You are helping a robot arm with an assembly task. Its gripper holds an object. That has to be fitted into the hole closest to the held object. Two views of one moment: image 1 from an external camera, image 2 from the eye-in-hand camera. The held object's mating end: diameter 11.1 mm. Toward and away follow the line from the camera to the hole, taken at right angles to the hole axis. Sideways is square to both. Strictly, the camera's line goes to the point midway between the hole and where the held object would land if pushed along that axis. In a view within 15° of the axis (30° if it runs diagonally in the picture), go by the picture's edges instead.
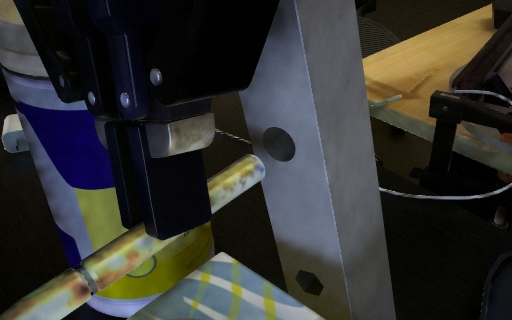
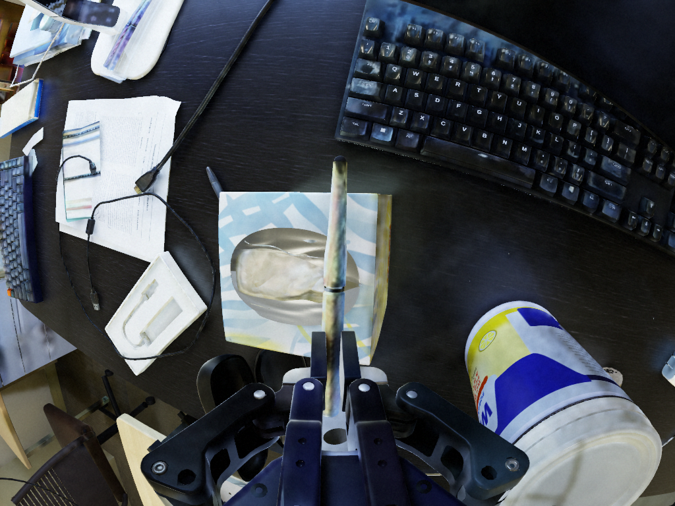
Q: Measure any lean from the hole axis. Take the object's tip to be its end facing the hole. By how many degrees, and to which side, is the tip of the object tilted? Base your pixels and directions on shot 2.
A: 10° to the left
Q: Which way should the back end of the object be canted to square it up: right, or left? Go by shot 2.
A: It should be canted left.
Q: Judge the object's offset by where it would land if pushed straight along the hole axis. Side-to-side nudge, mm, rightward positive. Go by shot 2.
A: 2 mm
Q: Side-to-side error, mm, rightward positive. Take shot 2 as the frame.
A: -2 mm
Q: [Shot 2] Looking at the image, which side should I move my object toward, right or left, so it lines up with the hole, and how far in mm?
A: Right, 2 mm
